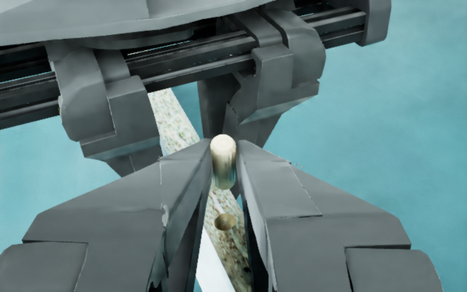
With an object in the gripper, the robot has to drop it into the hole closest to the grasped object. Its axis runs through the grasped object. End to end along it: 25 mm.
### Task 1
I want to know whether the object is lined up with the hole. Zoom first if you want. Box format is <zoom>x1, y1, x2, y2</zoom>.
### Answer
<zoom>100, 80, 300, 280</zoom>
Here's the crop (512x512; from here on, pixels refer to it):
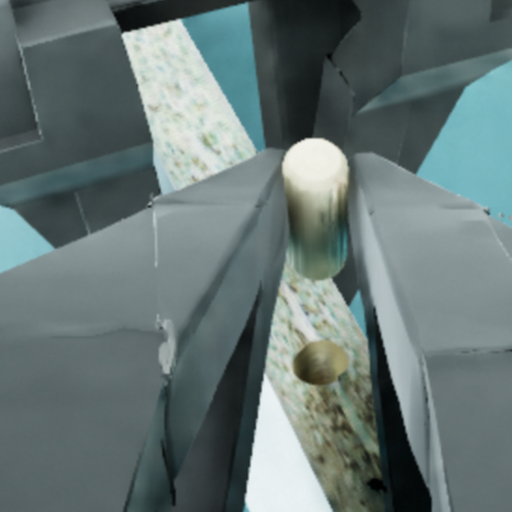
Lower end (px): (316, 262)
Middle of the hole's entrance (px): (320, 362)
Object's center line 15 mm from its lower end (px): (315, 201)
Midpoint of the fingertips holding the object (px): (319, 161)
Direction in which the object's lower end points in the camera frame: [-0.01, 0.57, 0.82]
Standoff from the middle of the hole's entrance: 15 mm
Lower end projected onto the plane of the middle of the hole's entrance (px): (320, 339)
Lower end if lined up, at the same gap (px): (317, 284)

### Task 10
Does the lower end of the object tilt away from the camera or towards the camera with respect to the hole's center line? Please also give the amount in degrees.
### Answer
15.5° away

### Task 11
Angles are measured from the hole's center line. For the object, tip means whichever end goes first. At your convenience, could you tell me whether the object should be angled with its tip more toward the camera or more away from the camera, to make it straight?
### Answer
Toward

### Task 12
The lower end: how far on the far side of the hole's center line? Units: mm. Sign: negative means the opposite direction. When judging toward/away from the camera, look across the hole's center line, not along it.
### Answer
4

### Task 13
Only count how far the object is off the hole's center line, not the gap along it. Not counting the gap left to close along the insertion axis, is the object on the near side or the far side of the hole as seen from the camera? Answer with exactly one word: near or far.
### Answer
far
